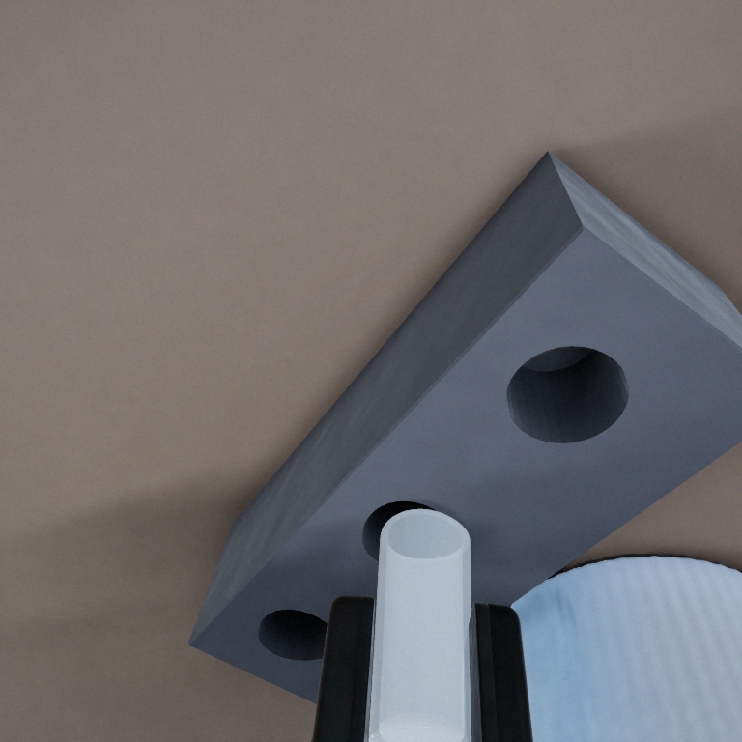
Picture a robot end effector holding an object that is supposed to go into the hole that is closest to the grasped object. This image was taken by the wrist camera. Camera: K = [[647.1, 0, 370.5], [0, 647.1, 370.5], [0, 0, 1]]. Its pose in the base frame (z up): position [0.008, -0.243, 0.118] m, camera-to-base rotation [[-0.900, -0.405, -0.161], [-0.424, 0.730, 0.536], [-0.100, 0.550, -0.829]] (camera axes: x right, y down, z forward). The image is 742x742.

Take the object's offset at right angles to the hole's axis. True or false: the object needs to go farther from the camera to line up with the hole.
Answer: True

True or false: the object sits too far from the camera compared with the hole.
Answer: False

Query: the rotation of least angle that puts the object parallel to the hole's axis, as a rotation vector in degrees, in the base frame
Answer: [6, 4, 0]

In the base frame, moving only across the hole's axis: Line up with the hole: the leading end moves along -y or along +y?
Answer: +y

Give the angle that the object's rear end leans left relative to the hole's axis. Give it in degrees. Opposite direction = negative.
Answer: -1.3

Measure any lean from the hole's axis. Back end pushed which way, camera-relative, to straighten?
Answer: Toward the camera.

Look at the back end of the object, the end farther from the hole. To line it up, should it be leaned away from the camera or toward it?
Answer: Toward it

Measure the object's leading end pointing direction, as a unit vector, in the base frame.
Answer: [0.07, -0.10, -0.99]
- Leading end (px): (424, 537)
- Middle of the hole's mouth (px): (409, 537)
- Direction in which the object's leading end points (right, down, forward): [0.08, -0.64, 0.76]
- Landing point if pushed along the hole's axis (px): (424, 528)
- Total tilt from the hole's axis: 6.8 deg
